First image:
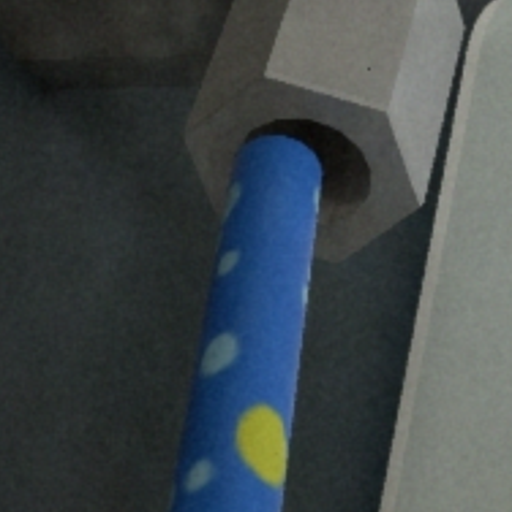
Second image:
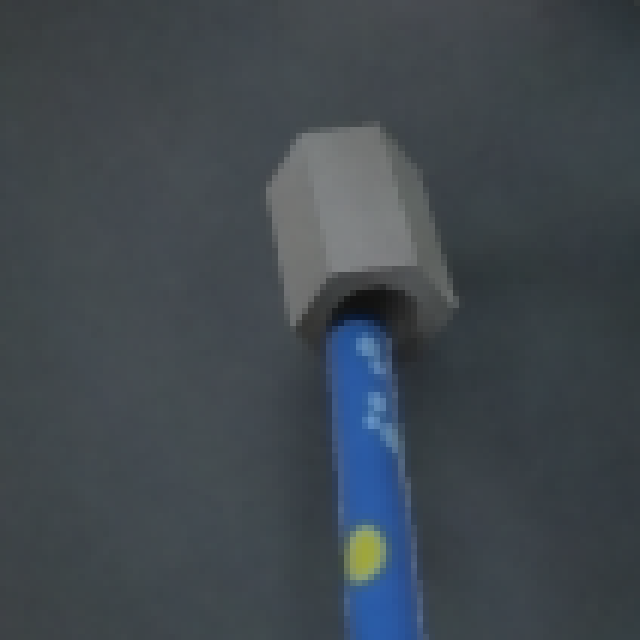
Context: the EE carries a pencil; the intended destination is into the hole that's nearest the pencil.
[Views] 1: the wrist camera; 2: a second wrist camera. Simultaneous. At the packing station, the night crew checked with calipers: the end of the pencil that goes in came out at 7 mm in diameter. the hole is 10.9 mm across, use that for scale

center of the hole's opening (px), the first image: [302, 173]
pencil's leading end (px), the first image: [276, 172]
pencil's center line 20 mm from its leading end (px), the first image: [252, 327]
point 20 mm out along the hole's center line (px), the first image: [249, 348]
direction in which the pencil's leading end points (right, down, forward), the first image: [-0.04, -0.53, 0.84]
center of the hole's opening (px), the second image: [374, 319]
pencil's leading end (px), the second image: [358, 343]
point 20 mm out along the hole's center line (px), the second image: [403, 454]
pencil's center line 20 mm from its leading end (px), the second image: [370, 463]
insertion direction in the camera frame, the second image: [-0.07, -0.83, 0.55]
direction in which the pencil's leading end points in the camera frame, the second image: [0.03, -0.75, 0.66]
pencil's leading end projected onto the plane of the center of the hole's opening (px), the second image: [354, 326]
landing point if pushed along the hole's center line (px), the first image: [283, 151]

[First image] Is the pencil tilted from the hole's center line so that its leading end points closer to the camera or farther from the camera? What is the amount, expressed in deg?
8° farther

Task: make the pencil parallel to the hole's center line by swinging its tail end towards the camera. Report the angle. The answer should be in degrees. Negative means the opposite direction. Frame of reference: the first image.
-8

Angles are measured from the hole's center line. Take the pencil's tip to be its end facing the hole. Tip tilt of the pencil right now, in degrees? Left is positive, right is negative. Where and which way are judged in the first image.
+5°

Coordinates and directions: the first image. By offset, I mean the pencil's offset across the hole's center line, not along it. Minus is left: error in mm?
-2 mm

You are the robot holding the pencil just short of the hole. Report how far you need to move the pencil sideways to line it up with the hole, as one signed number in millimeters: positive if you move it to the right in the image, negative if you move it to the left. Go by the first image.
+2 mm

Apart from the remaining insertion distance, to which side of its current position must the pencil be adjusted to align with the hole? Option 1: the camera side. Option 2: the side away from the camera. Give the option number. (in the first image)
2

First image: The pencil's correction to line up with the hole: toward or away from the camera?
Away

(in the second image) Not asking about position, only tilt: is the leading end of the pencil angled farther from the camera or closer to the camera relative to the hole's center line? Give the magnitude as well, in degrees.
9° farther

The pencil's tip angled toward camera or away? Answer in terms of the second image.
away

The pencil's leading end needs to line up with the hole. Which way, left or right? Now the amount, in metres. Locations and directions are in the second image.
0.002 m right

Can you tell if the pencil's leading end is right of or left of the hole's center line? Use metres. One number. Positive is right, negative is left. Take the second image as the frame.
-0.002
